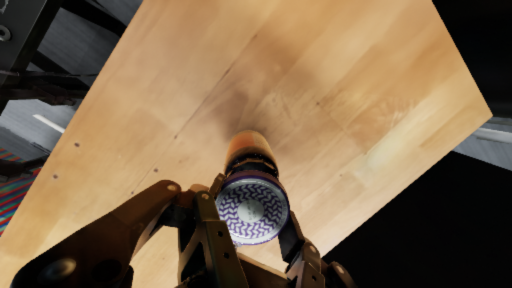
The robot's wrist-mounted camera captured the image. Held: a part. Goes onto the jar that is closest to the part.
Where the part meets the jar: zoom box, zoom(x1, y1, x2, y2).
zoom(180, 130, 310, 260)
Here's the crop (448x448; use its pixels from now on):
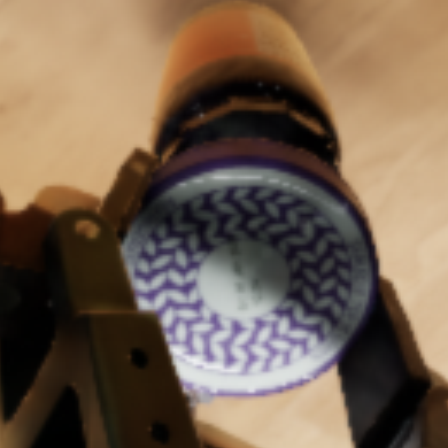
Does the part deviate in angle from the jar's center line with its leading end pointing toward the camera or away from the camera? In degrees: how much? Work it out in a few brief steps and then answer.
Leading end at (244, 259)
10 mm back along its center line: (244, 284)
If it were straight, that would be at (246, 287)
The difference has a component of 3.2 px toward the camera
At about 3.42 px/mm, that's 3.2 / 3.42 = 0.9 mm
Its rear end leans asin(0.9 / 10) = 5° that way, so its leading end points away from the camera
Answer: 5° away
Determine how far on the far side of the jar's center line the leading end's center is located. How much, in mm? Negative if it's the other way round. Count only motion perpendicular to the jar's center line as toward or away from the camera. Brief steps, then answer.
Leading end at (244, 259), jar at (250, 193)
Gap along the axis ≈ 36.3 mm
Pushed straight on, it lands at (238, 183)
Its miss has a component of 11.3 px toward the camera
Scale that way ≈ 2.71 px/mm
Offset = 11.3 / 2.71 = 4.2 mm
Answer: -4.2
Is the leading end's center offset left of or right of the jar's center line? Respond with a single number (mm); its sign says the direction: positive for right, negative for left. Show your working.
Leading end at (244, 259), jar at (250, 193)
Gap along the axis ≈ 36.3 mm
Pushed straight on, it lands at (238, 183)
Its miss has a component of 11.6 px left
Scale that way ≈ 3.11 px/mm
Offset = 11.6 / 3.11 = 3.7 mm
Answer: -3.7
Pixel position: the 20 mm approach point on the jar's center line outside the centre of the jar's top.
(255, 232)
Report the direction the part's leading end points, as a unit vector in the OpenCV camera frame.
[-0.03, -0.22, 0.98]
